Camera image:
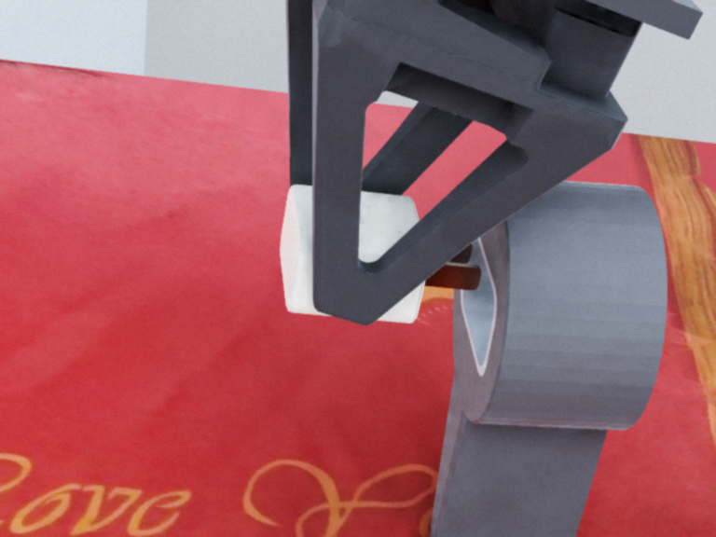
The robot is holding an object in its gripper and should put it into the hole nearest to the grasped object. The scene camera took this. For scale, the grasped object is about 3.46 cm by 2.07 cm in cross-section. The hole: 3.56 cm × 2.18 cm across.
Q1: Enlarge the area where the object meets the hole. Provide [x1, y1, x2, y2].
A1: [250, 90, 610, 450]
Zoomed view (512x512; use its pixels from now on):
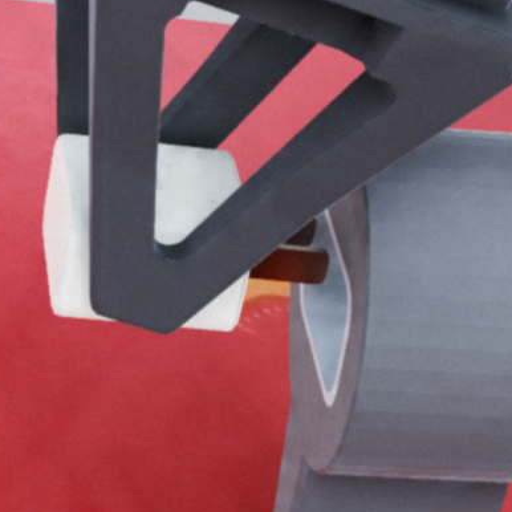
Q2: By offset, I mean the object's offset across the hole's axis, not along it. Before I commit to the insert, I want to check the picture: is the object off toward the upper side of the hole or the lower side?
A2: It's off toward the upper side in the picture.
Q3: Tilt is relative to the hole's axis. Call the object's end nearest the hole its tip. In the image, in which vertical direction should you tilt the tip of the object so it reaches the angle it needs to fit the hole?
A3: Up
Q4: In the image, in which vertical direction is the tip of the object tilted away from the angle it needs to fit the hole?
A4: Down
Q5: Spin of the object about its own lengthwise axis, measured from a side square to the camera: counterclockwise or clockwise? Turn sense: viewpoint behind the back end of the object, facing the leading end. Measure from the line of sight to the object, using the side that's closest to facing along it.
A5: Clockwise
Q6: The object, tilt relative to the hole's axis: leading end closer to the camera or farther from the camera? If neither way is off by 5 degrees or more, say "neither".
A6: neither
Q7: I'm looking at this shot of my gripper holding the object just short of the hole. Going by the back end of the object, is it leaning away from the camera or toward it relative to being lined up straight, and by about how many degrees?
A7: Toward the camera, 2°
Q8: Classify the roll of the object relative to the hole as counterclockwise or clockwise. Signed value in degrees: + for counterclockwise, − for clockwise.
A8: 2
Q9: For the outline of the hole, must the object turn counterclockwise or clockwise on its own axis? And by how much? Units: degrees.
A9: 2 degrees clockwise
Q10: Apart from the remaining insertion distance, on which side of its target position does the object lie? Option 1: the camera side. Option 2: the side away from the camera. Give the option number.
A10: 1
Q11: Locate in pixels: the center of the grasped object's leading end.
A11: [320, 248]
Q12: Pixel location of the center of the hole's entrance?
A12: [324, 297]
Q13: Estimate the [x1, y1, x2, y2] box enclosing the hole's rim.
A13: [303, 205, 347, 391]
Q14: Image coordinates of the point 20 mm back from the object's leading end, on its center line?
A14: [206, 237]
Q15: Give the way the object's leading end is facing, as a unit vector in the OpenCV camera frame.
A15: [0.98, 0.10, 0.17]
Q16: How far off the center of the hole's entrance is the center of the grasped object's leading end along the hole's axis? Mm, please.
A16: 3.3 mm
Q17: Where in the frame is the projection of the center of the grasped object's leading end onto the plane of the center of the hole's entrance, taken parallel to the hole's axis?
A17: [338, 249]
